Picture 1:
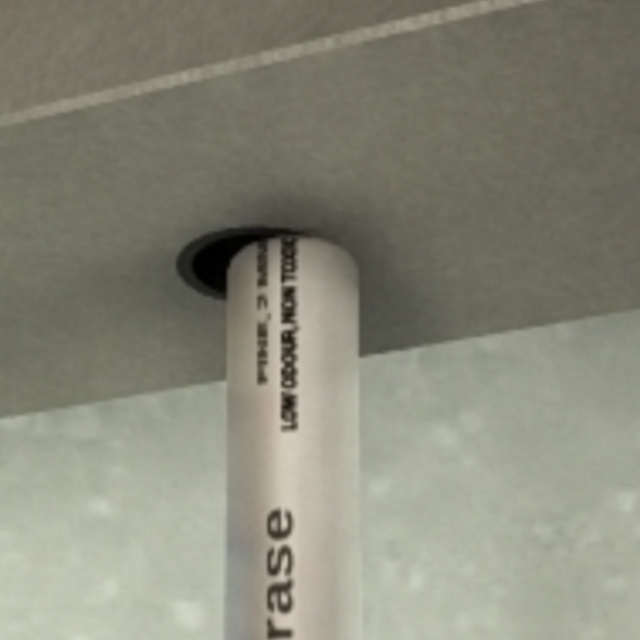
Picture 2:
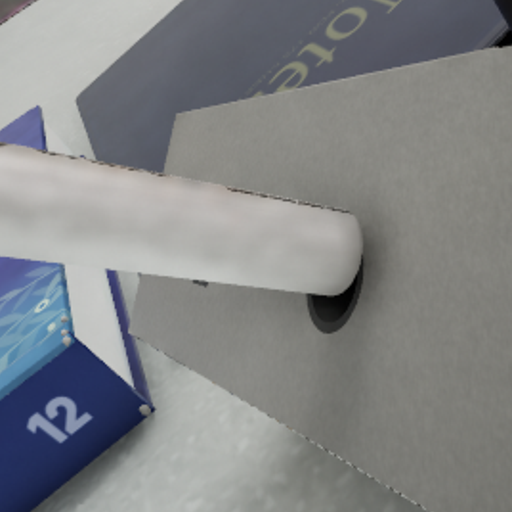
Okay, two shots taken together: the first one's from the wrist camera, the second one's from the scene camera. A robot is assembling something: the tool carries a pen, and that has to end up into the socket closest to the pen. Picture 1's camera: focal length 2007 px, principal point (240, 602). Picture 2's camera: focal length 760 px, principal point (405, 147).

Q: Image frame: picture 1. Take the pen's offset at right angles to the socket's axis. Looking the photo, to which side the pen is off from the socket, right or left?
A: Right
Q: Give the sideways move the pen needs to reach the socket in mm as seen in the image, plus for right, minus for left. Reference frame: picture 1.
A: -2.8 mm
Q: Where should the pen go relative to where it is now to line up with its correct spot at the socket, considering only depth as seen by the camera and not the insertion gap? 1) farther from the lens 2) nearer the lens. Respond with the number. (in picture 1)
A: 1
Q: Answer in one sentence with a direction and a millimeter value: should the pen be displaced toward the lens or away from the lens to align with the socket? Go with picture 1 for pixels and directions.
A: It should be displaced 4.6 mm away from the lens.
